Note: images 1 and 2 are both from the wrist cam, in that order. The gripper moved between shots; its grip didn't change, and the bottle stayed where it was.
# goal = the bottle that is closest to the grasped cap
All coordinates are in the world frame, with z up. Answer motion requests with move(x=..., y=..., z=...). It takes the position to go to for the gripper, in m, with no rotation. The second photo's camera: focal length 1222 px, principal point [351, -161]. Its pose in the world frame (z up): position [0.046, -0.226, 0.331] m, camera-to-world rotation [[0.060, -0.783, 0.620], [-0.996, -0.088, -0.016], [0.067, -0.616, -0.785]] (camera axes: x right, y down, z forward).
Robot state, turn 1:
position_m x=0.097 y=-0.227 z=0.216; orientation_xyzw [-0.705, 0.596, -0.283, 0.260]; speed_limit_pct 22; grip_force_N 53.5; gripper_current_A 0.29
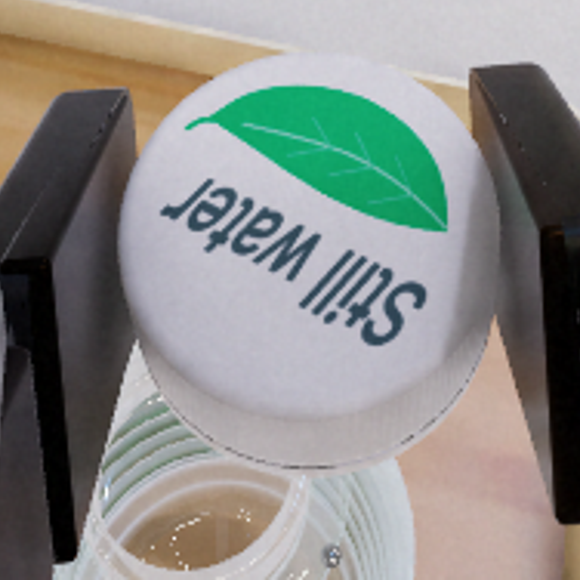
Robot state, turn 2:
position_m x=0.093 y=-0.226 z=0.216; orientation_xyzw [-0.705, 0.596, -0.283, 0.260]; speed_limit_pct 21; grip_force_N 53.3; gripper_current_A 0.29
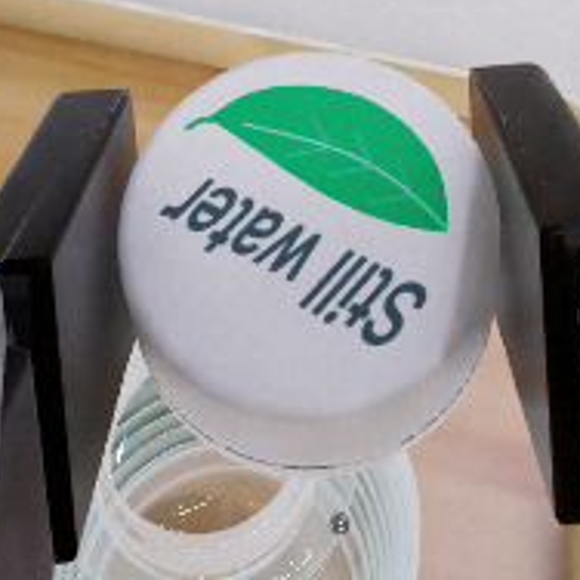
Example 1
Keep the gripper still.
move(x=0.093, y=-0.226, z=0.216)

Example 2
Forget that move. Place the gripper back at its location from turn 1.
move(x=0.097, y=-0.227, z=0.216)
